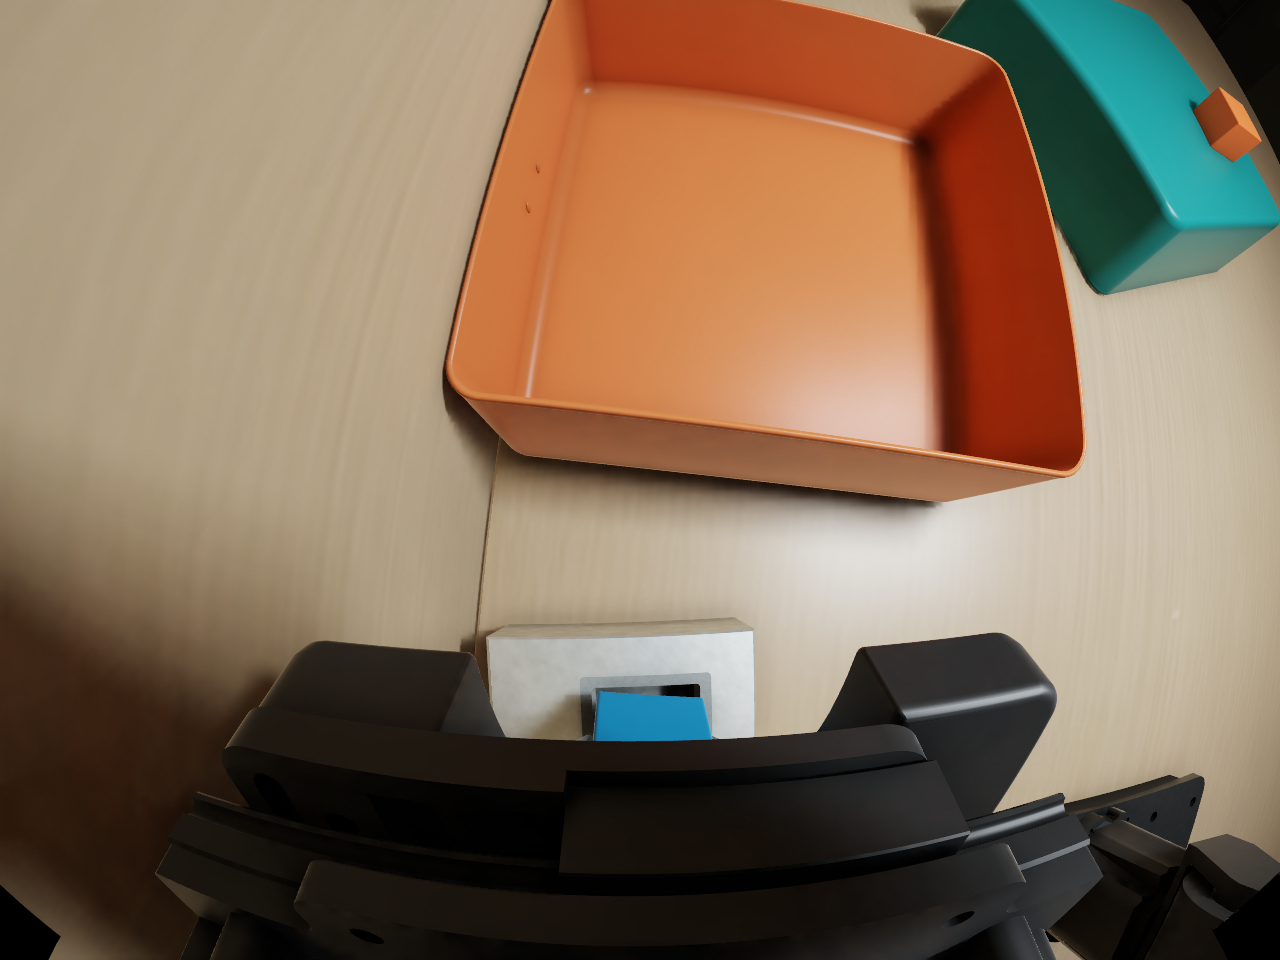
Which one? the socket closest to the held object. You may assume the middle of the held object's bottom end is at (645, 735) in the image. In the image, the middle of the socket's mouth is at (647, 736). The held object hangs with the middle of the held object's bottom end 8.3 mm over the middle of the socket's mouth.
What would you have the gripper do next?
Swing the held object's rear end 17° to the near side, pivoting on its leading end. Roll it 7° counterclockwise, as seen from its rear end. Shift the held object 3 mm to the far side. Then push it straight in.
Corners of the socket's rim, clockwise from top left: (591, 687), (700, 683), (702, 781), (596, 785)
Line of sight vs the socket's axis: 18°
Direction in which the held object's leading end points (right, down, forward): [-0.02, -0.17, 0.99]
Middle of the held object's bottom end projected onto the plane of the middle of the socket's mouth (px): (645, 727)
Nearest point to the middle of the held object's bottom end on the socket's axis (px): (648, 745)
